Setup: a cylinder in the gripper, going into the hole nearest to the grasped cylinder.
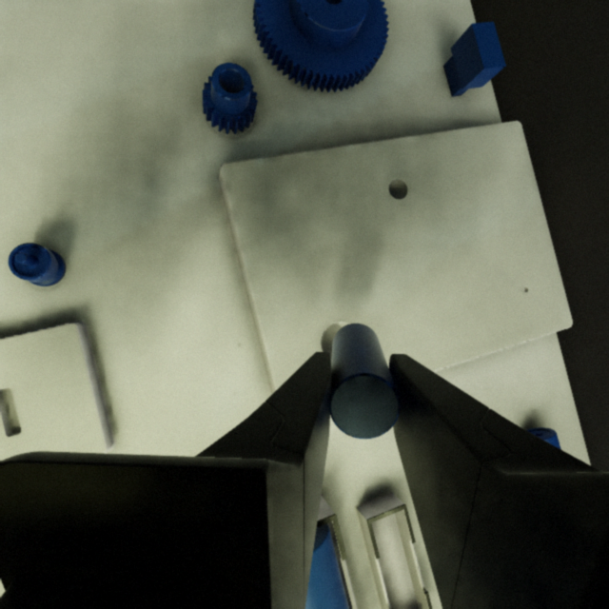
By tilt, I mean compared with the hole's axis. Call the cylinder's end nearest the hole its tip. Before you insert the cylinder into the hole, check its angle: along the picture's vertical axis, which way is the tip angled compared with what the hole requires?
Up
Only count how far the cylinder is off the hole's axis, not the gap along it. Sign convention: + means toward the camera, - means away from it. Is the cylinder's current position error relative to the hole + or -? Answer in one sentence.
The error is +.
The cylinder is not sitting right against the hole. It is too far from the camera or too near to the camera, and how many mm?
Too near to the camera, by 4 mm.
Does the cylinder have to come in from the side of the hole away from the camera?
No
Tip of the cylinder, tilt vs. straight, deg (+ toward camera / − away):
-18°
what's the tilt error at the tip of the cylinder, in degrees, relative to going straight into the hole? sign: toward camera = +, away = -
-18°
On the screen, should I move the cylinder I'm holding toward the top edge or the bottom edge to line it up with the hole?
top
